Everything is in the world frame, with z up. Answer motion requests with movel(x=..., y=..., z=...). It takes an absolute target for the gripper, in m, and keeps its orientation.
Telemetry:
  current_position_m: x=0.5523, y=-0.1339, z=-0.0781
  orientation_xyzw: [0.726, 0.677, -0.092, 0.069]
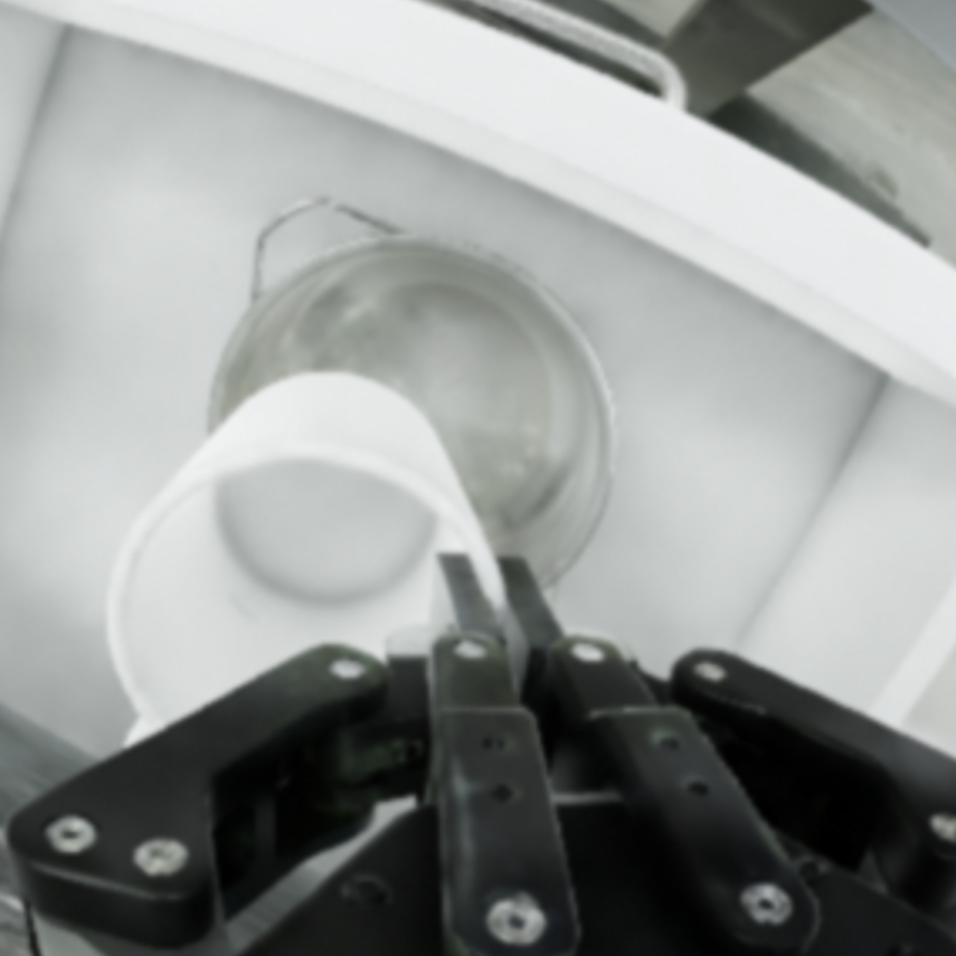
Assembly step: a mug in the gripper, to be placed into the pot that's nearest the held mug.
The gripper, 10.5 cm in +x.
movel(x=0.6573, y=-0.1339, z=-0.0781)
